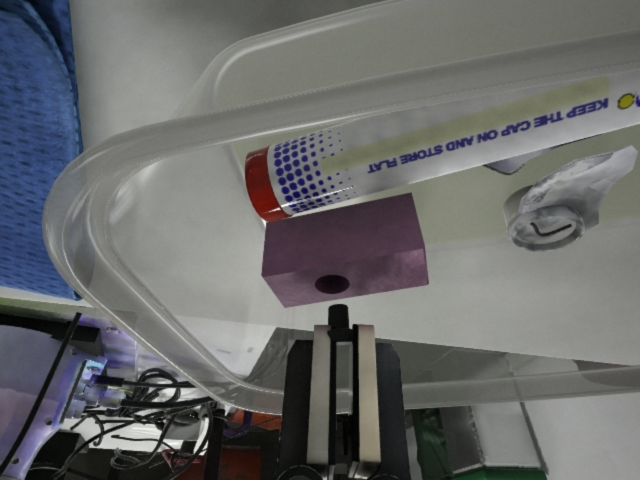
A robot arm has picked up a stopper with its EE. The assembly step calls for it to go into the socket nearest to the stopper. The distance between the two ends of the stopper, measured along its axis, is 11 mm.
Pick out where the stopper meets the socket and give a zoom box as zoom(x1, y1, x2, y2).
zoom(270, 250, 390, 370)
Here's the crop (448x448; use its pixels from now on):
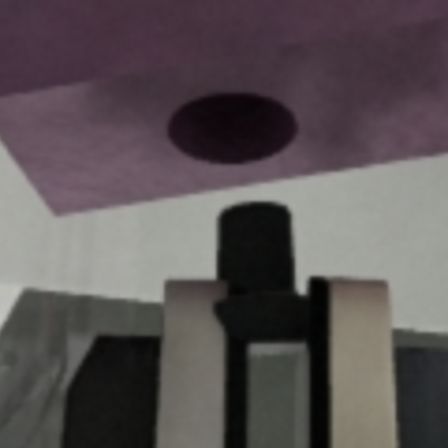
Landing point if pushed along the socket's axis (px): (249, 128)
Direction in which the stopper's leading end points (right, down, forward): [-0.01, -0.92, 0.39]
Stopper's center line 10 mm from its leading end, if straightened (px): (260, 322)
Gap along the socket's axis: 7.4 mm
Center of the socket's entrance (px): (231, 129)
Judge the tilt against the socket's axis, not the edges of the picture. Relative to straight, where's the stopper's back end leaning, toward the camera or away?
It's leaning away from the camera.
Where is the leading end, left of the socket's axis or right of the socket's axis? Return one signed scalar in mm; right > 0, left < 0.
1.5
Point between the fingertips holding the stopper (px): (269, 321)
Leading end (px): (254, 206)
